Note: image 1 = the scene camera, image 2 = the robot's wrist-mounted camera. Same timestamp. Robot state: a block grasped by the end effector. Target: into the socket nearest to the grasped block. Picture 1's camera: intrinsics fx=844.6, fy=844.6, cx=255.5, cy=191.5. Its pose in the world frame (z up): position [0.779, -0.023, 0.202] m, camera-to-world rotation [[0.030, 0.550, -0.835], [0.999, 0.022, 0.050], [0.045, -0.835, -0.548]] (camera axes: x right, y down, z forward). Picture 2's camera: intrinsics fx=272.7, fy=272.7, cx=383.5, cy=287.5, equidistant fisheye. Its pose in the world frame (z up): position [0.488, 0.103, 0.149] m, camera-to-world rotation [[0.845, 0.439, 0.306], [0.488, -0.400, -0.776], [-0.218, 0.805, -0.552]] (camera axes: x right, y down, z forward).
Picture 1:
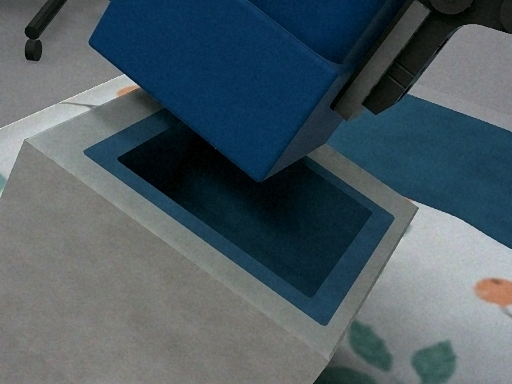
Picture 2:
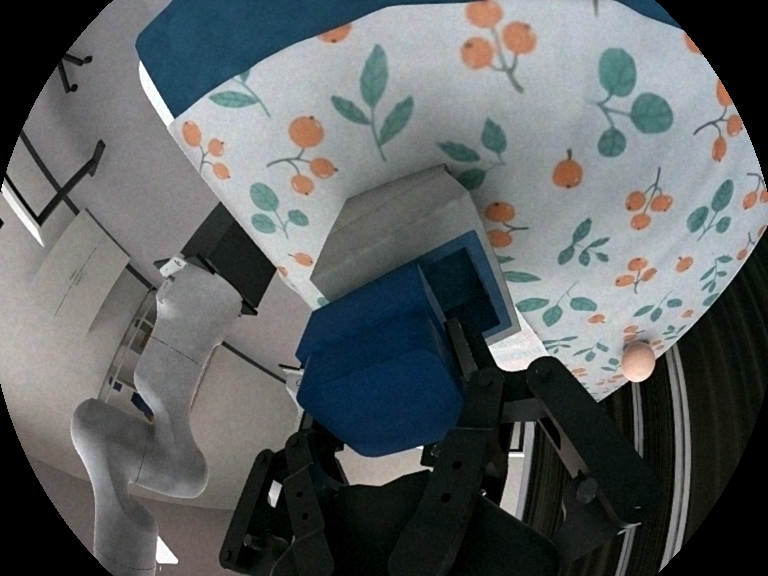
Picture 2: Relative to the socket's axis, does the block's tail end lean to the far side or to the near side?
near side
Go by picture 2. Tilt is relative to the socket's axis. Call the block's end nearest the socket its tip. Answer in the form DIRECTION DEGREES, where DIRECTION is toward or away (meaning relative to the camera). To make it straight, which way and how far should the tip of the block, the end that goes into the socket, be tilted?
toward 7
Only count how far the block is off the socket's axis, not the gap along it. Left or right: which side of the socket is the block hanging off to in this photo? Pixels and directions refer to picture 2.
left
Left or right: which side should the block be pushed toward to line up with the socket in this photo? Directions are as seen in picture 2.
right
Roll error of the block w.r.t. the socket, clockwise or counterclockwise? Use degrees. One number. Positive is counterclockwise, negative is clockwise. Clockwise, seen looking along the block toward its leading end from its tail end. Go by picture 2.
-3
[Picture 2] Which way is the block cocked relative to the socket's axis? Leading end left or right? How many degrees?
left, 1°
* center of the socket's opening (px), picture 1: [256, 188]
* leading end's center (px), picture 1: [215, 99]
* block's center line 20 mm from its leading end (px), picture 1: [250, 45]
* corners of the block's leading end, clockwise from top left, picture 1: [84, 43], [182, 32], [324, 145], [258, 185]
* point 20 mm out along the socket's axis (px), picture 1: [288, 135]
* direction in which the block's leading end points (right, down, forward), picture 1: [-0.54, 0.75, 0.39]
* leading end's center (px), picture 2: [389, 330]
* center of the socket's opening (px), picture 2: [437, 312]
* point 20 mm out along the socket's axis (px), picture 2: [443, 336]
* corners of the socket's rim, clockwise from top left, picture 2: [362, 298], [467, 245], [501, 324], [414, 361]
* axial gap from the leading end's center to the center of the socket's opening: 10.8 mm
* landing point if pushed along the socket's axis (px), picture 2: [388, 318]
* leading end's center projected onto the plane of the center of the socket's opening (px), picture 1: [200, 127]
